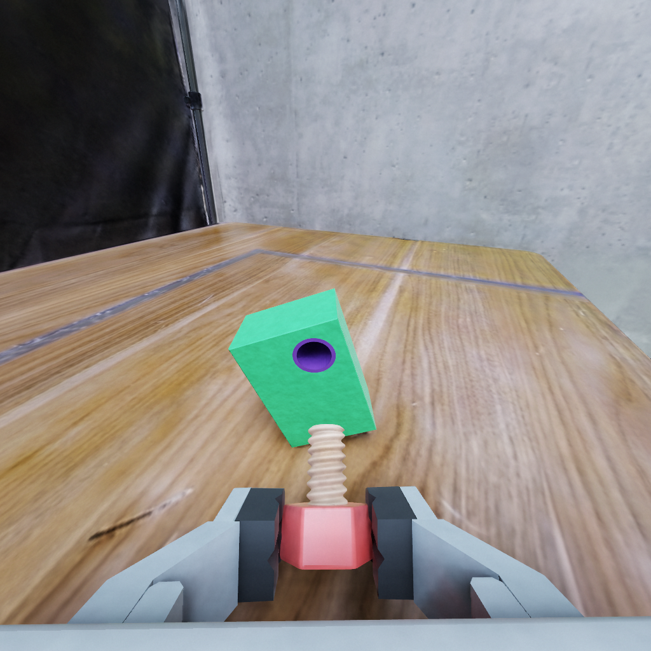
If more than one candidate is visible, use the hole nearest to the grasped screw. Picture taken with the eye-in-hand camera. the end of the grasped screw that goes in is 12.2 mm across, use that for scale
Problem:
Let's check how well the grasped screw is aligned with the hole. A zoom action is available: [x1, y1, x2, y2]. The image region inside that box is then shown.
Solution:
[80, 320, 410, 650]
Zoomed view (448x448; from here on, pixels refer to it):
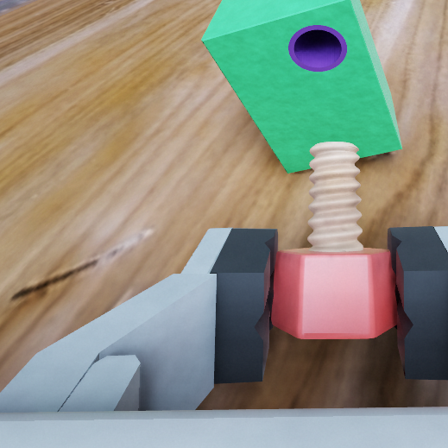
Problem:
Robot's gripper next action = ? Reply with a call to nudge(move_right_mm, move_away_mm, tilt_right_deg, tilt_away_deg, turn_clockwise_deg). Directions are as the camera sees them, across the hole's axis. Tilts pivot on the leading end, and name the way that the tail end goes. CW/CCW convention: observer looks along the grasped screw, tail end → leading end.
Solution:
nudge(-5.0, -7.8, 0, -27, 0)
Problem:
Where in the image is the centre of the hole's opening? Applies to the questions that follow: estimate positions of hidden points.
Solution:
(317, 49)
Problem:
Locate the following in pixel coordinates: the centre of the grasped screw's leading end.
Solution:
(334, 145)
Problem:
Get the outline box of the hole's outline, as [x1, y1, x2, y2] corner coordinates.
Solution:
[294, 29, 341, 67]
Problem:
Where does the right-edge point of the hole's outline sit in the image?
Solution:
(341, 49)
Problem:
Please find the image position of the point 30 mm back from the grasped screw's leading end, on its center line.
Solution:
(335, 301)
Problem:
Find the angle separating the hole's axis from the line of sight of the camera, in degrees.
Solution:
38°
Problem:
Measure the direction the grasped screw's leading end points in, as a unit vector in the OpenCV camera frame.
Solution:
[0.00, -0.85, 0.53]
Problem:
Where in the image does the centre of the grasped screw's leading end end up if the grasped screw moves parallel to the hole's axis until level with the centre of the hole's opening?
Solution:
(333, 69)
